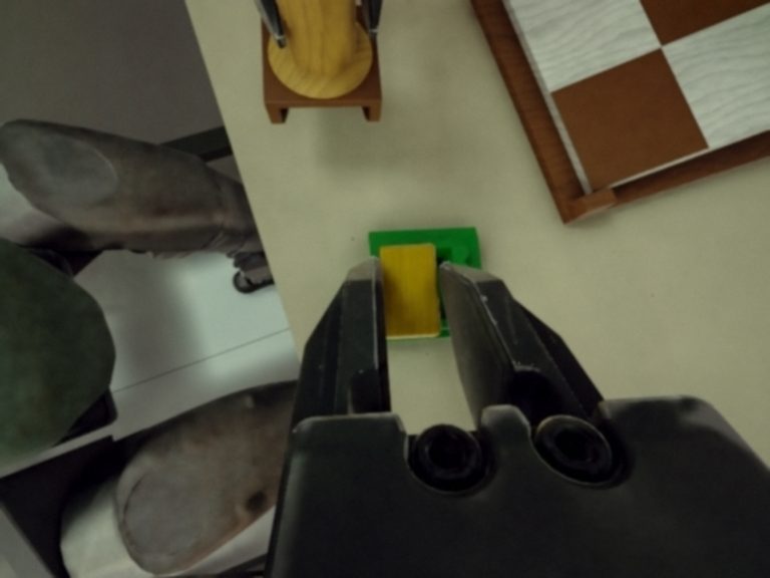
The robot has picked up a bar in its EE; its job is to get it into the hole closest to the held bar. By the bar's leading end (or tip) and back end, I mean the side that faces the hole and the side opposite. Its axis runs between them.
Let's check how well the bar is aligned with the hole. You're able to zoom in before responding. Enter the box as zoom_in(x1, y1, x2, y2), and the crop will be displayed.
zoom_in(260, 200, 490, 430)
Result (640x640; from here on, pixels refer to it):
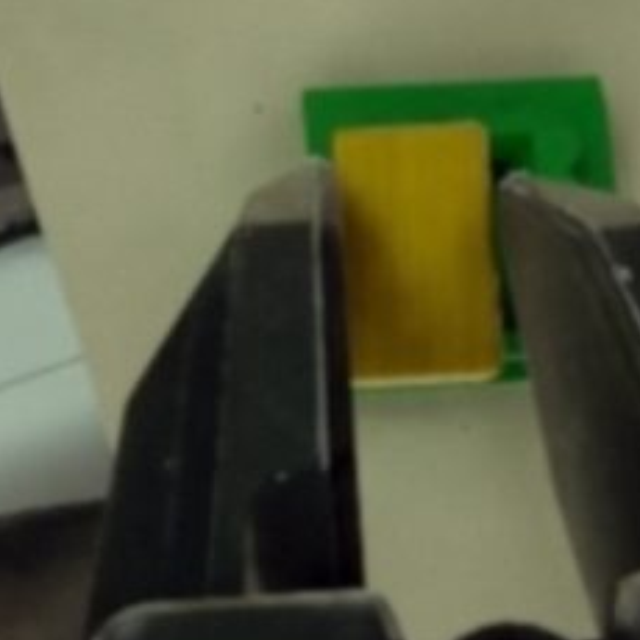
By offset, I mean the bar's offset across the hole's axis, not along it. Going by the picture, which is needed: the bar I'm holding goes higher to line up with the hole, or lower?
higher
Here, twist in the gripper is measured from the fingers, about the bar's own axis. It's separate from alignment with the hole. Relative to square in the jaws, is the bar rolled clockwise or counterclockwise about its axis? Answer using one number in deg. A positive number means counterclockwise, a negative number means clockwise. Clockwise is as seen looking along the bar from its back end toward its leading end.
0
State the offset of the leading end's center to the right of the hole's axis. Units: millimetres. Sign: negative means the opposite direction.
-12.7
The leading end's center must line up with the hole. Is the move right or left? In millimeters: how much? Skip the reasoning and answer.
12.7 mm right
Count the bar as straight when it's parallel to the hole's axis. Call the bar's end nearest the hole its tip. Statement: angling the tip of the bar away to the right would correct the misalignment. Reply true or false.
false
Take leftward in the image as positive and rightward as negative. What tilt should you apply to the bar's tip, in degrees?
5°
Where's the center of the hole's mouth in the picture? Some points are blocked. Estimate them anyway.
[480, 232]
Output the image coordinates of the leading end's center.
[409, 269]
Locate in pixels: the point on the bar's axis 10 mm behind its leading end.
[413, 255]
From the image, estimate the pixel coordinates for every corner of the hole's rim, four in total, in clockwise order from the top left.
[407, 137], [533, 130], [553, 329], [424, 338]
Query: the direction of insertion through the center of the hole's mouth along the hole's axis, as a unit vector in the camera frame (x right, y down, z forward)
[-0.08, 0.16, 0.98]
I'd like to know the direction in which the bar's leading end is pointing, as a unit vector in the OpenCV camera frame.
[0.01, 0.17, 0.99]
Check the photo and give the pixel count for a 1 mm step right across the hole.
7.3
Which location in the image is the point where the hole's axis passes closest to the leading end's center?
[516, 201]
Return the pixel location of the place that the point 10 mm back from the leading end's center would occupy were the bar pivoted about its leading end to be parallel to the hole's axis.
[421, 256]
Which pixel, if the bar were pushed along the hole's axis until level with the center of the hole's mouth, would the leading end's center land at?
[387, 290]
